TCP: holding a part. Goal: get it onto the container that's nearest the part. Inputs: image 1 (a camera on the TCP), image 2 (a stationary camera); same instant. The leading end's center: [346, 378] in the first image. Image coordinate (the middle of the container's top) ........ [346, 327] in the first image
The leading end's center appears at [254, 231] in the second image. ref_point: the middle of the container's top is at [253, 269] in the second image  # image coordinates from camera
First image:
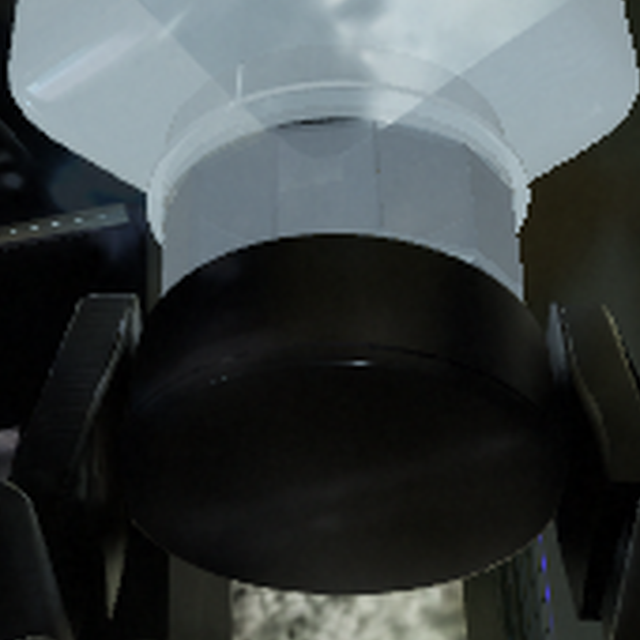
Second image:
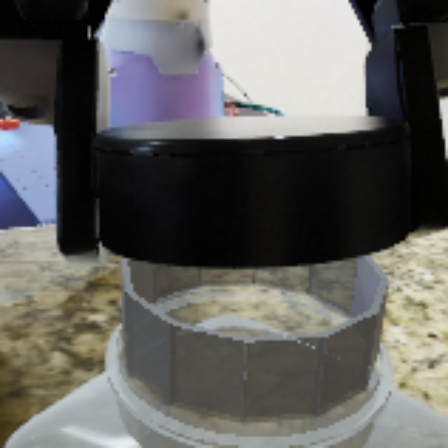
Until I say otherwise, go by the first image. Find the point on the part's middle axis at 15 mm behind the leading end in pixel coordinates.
[344, 474]

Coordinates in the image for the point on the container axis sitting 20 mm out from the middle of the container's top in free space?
[354, 466]

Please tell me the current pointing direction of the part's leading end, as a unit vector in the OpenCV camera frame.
[-0.01, -0.79, 0.62]

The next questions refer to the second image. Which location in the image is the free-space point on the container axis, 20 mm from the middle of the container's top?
[260, 167]

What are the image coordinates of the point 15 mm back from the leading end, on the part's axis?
[251, 148]

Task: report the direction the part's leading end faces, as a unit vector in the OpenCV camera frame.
[0.04, 0.98, 0.20]

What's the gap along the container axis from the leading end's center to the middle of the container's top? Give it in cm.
0.8 cm

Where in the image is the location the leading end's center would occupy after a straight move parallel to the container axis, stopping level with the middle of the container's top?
[251, 269]

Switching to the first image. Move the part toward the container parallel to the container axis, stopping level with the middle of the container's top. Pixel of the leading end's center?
[343, 328]

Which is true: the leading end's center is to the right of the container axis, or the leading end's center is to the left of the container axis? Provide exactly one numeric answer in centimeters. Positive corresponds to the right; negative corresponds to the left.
0.0

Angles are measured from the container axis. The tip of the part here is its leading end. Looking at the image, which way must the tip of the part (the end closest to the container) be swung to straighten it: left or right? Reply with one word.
left

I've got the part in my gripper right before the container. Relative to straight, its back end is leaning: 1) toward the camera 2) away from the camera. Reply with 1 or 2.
1

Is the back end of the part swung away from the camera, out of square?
No

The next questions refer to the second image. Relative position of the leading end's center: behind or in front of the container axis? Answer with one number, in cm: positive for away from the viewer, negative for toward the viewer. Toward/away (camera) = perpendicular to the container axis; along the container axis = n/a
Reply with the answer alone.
0.0
